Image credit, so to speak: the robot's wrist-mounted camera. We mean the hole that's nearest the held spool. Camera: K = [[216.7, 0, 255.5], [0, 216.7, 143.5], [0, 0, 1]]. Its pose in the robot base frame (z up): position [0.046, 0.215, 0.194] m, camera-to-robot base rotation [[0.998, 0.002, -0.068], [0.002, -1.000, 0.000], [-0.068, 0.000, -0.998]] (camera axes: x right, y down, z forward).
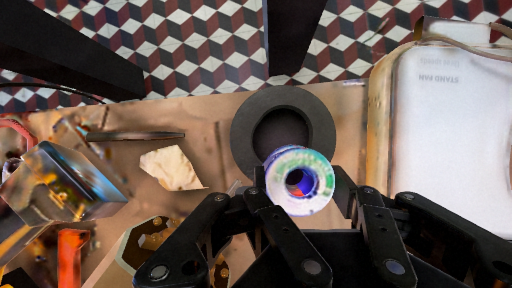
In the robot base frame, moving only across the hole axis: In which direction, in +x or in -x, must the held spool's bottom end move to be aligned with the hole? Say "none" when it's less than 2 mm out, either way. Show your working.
Move right ≈ -5.9 mm, along [1.00, 0.00, 0.00]
Move down in the image ≈ -35.0 mm, along [0.00, -1.00, 0.00]
x: -5.9 × 1.0 + -35.0 × 0.0 = -5.9 mm
=> -x

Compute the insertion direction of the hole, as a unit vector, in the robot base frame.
[0.00, 0.00, -1.00]

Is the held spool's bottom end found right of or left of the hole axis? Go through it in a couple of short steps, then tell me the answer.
Leading end at (289, 178), hole at (282, 138)
Gap along the axis ≈ 8.4 mm
Pushed straight in, it lands at (288, 177)
Its miss has a component of 6.6 px right
Scale that way ≈ 1.12 px/mm
Offset = 6.6 / 1.12 = 5.9 mm
=> Right

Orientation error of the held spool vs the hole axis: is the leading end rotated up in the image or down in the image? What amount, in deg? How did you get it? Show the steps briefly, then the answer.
Leading end at (289, 178)
30 mm back along its center line: (296, 188)
If it were straight, that would be at (293, 185)
The difference has a component of 3.3 px down in the image
At about 1.39 px/mm, that's 3.3 / 1.39 = 2.4 mm
Its back end leans asin(2.4 / 30) = 5° that way, so its leading end points up in the image
=> Up, 5 degrees

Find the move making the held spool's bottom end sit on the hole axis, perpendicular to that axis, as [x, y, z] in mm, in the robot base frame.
[-6.0, 35.0, 0.0]

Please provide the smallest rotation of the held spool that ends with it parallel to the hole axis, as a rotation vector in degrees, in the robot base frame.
[-4, -5, 0]

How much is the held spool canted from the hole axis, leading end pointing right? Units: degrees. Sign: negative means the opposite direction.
-5

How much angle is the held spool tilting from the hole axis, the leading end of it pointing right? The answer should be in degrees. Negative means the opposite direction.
-5

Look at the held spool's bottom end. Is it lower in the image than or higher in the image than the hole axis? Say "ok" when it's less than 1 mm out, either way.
Lower

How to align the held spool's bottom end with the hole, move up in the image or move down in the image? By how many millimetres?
Up, 35.0 mm

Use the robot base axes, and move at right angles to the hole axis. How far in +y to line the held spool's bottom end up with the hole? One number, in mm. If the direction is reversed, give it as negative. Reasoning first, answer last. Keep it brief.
Move right ≈ -5.9 mm, along [1.00, 0.00, 0.00]
Move down in the image ≈ -35.0 mm, along [0.00, -1.00, 0.00]
y: -5.9 × 0.0 + -35.0 × -1.0 = 35.0 mm
=> 35.0

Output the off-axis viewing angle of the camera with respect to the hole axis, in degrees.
3 degrees

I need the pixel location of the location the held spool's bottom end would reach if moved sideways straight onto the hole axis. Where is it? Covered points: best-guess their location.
(282, 137)
